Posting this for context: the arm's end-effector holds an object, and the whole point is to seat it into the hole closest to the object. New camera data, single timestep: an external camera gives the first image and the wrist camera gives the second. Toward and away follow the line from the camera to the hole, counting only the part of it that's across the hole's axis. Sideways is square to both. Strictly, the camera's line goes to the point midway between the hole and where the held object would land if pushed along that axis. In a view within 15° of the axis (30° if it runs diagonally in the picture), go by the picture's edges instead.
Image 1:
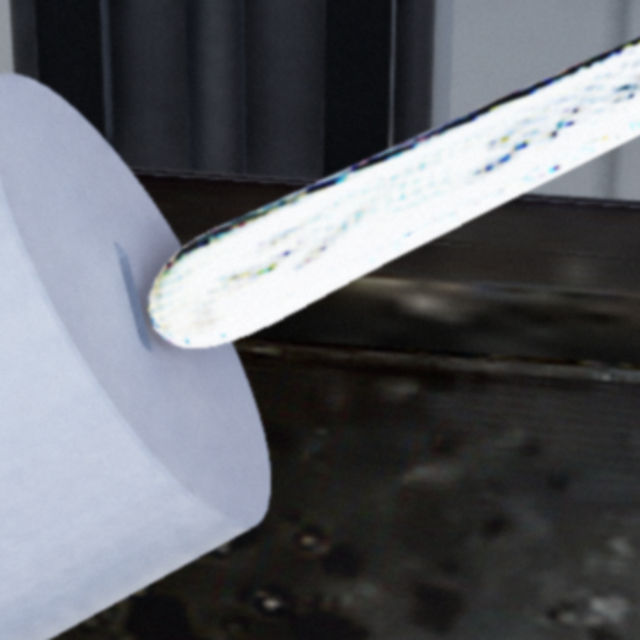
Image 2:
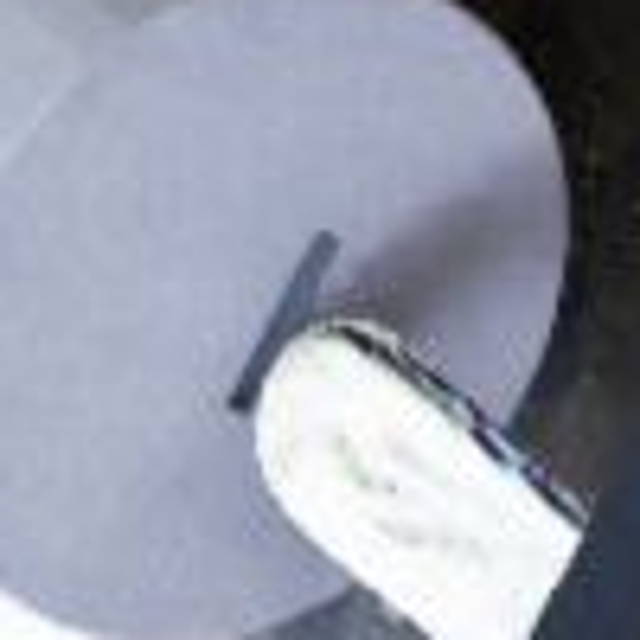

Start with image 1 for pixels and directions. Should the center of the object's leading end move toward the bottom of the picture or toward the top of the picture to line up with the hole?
up
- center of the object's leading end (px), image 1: (150,318)

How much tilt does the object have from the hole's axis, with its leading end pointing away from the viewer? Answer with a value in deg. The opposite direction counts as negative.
-2
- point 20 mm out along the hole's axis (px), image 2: (397,415)
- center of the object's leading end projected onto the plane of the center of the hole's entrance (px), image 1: (143,323)
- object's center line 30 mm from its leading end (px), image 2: (471,536)
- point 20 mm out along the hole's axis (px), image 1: (259,224)
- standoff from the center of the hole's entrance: 1 mm

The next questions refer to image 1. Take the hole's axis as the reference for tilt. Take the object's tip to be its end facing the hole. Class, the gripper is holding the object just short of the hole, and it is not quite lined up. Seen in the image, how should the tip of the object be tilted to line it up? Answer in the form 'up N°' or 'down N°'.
down 5°

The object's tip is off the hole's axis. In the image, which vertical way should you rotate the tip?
Down
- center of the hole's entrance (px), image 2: (284,322)
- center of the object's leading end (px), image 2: (278,368)

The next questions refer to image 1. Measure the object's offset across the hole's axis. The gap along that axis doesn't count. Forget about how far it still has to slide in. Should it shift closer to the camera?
No

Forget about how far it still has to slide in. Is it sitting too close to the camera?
Yes
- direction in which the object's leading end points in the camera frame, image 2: [-0.64, -0.35, 0.68]
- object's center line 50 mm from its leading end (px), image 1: (489,160)
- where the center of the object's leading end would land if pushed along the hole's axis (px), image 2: (272,363)
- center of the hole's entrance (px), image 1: (133,296)

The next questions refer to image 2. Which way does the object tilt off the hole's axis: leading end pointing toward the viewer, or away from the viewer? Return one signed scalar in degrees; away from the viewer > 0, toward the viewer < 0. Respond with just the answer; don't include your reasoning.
-5

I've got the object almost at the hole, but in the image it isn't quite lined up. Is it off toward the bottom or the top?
bottom

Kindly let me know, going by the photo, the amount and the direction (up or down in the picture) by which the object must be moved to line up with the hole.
Up, 4 mm
